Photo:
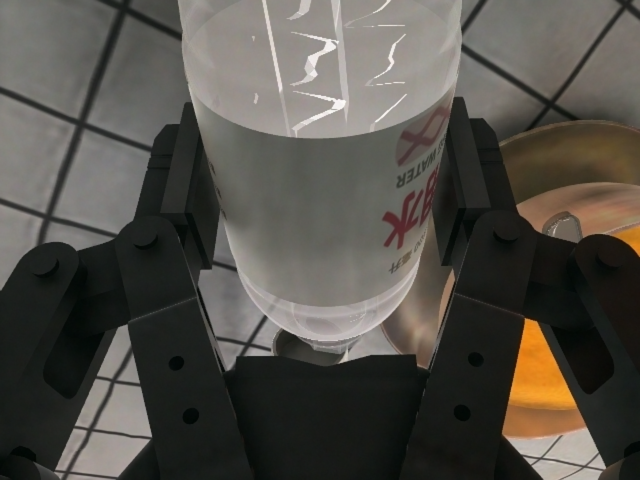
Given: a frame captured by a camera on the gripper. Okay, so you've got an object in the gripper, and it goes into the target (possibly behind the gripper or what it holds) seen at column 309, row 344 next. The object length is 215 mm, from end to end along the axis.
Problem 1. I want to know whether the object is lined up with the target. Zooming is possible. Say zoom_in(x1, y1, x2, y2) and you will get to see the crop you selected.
zoom_in(120, 80, 480, 440)
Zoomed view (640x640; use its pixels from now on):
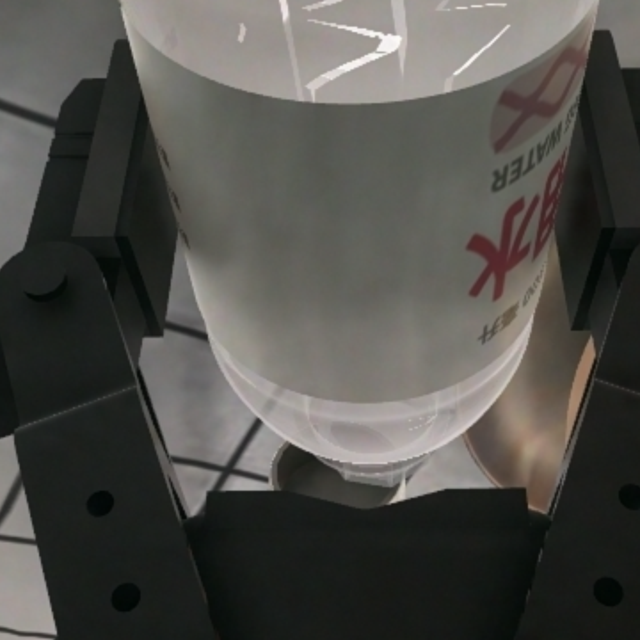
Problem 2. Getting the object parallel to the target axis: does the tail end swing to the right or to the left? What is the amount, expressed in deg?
1° right
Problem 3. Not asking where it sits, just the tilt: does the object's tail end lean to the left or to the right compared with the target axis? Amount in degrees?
1° left
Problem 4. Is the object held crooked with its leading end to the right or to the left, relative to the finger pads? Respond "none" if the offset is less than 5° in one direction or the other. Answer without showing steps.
none
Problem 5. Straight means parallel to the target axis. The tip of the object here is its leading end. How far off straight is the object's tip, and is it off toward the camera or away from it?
13°, away from the camera
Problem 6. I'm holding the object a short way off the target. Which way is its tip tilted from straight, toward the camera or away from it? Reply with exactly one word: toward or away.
away
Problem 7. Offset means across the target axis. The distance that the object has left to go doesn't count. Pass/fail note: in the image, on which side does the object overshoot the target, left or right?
Right
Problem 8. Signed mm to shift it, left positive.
9 mm
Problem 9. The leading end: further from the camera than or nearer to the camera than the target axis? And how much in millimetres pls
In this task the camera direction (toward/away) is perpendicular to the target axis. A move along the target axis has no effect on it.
0 mm
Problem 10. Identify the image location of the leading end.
(377, 434)
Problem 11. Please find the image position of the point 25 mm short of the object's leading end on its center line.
(376, 367)
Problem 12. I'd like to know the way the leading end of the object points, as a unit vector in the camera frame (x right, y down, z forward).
[0.03, 0.63, 0.78]
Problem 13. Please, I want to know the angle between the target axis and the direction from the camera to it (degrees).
41
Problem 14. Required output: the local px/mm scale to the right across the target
4.6
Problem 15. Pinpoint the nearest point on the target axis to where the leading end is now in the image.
(334, 434)
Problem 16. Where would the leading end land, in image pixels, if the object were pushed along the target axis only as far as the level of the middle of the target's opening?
(378, 470)
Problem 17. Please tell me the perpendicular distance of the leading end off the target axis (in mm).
9
